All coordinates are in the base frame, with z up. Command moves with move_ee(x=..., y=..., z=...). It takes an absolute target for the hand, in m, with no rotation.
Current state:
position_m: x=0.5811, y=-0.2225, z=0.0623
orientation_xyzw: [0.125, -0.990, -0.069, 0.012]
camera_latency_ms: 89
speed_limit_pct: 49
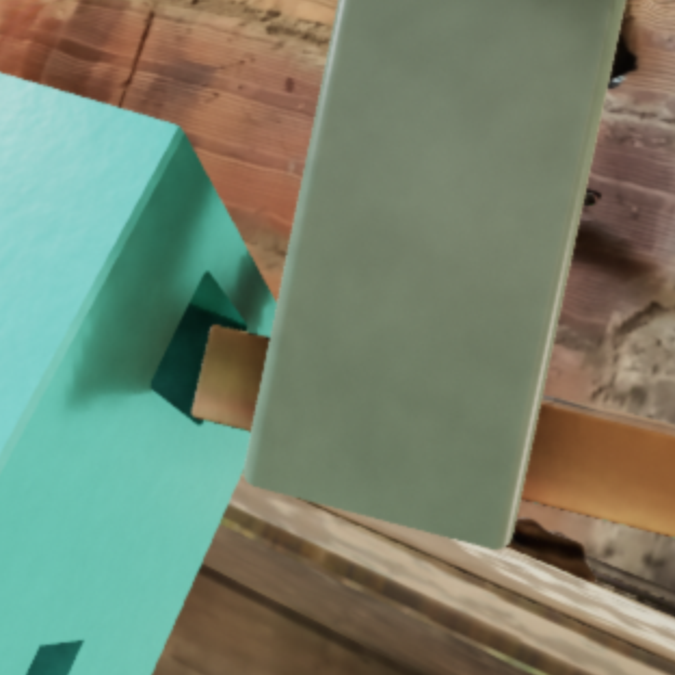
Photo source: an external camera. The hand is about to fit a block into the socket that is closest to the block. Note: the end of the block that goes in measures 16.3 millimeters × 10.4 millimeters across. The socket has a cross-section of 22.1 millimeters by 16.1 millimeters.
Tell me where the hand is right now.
x=0.5811, y=-0.2225, z=0.0623
